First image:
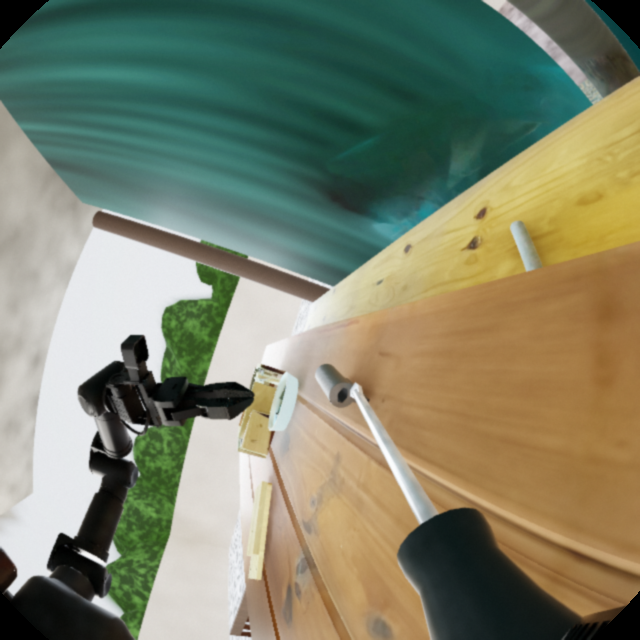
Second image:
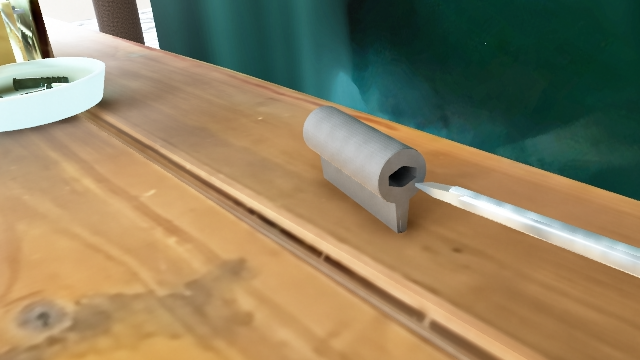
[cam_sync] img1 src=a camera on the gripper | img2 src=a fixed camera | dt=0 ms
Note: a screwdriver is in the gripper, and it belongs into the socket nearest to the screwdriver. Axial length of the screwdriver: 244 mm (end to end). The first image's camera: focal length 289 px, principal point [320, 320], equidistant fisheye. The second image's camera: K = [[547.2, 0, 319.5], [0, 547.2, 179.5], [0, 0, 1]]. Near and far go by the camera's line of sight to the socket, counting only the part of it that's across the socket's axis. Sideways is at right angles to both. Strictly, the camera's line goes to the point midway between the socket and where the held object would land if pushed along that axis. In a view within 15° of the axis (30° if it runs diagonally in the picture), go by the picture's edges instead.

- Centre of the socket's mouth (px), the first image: [342, 395]
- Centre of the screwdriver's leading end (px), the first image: [353, 386]
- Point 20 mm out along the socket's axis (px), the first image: [350, 405]
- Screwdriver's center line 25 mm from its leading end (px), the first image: [359, 397]
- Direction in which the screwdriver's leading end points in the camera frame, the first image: [-0.04, -0.04, 1.00]
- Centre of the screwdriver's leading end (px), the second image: [423, 184]
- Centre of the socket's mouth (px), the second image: [402, 176]
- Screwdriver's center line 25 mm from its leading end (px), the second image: [473, 202]
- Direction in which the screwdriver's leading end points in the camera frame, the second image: [-0.44, -0.22, 0.87]
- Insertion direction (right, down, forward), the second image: [-0.47, -0.36, 0.81]
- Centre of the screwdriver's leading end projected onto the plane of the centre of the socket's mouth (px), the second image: [422, 183]
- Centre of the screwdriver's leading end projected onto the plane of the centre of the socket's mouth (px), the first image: [353, 386]
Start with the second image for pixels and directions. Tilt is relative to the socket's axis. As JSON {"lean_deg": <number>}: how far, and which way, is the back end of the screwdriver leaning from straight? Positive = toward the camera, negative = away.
{"lean_deg": 6}
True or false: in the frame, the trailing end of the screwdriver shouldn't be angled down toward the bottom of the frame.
False
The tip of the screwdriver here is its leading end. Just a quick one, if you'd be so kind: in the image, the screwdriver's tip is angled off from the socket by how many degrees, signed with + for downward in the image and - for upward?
+7°
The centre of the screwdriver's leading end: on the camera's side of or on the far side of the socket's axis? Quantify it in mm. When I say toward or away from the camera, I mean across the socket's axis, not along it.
10 mm to the far side
